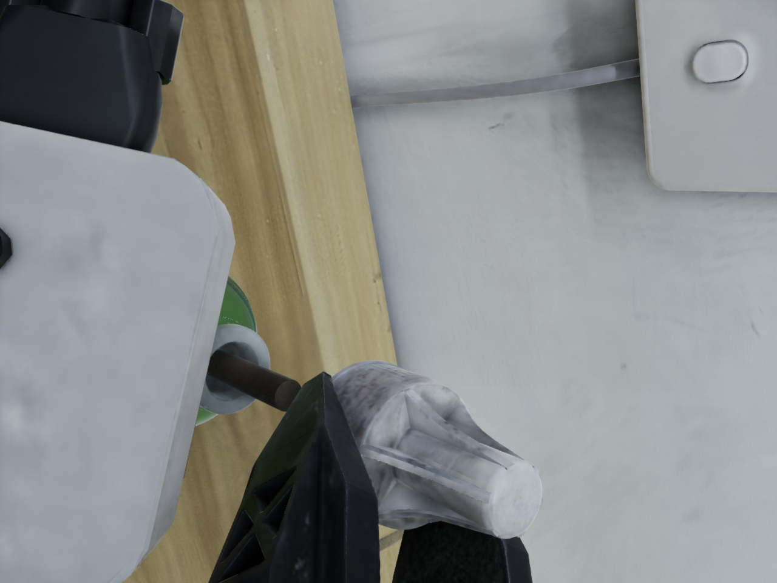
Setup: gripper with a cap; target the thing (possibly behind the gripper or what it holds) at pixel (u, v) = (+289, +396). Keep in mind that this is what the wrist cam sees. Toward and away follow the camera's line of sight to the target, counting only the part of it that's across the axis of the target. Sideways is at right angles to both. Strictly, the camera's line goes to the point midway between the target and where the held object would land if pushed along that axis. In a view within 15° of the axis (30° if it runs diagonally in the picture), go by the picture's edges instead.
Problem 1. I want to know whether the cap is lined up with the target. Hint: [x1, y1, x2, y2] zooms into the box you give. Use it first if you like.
[200, 250, 470, 520]
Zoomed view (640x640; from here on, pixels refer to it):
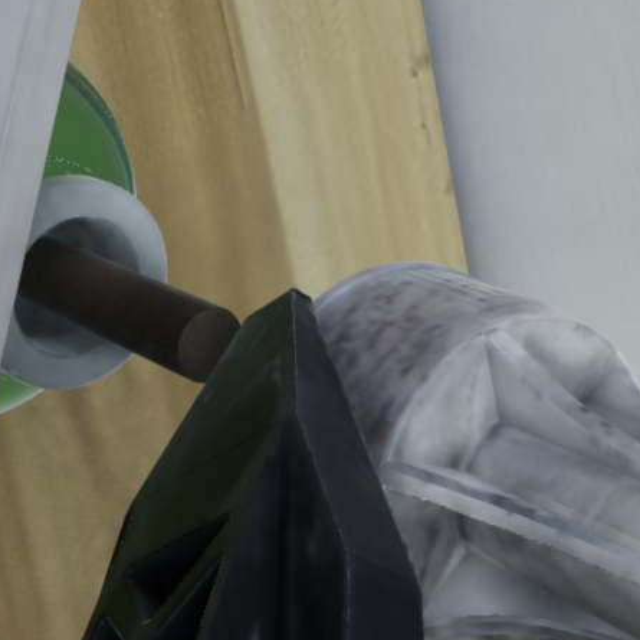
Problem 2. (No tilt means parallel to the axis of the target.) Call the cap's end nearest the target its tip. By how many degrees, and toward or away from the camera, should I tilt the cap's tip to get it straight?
7 degrees, toward the camera.
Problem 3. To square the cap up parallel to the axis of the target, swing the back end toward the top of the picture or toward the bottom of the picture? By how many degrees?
0°
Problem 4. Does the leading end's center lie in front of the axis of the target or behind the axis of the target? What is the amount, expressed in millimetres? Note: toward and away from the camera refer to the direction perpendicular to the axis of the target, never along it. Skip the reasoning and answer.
4 mm behind
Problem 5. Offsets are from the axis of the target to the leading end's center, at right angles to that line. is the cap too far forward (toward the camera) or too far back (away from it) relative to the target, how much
too far back, 4 mm
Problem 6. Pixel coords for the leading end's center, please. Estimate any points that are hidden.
(391, 430)
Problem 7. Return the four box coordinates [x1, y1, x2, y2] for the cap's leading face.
[240, 261, 526, 600]
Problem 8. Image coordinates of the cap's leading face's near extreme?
(260, 370)
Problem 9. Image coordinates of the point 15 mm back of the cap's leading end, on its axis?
(503, 482)
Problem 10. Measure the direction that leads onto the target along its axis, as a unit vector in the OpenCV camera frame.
[-0.67, -0.16, 0.73]
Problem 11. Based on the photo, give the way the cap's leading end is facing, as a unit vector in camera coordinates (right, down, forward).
[-0.58, -0.10, 0.81]
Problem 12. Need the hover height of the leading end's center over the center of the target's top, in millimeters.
20
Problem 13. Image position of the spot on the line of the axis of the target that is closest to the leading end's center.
(355, 413)
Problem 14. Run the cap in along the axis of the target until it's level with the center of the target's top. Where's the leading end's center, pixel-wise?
(246, 363)
